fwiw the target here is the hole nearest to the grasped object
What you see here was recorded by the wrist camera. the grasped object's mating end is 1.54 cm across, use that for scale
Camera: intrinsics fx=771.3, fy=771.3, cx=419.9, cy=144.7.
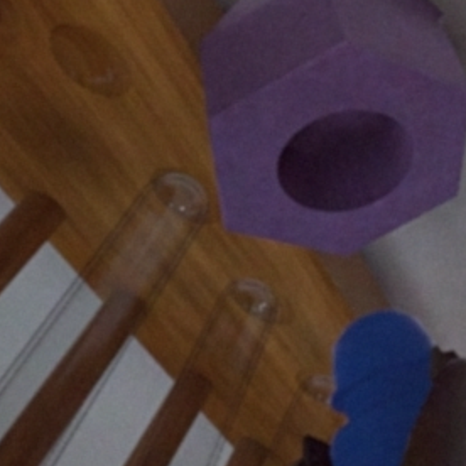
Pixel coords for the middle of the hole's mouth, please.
[346, 163]

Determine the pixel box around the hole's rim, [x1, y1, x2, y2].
[277, 109, 414, 212]

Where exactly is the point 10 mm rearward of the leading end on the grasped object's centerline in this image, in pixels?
[402, 416]

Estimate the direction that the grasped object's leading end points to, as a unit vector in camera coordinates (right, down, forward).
[-0.33, -0.78, 0.54]

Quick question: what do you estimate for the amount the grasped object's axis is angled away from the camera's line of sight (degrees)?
68.6

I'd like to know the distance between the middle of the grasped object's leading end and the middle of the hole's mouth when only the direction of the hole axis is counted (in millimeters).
24.4

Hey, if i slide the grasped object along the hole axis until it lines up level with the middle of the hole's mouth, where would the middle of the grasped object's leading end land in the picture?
[331, 168]

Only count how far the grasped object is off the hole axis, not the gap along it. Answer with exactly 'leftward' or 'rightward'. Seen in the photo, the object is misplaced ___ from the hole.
leftward

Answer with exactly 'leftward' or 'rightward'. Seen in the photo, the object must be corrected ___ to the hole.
rightward

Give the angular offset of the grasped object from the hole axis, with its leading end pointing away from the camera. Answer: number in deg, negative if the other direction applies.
-12.0

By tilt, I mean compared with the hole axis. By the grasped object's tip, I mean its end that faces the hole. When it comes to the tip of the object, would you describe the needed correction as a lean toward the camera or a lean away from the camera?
Away
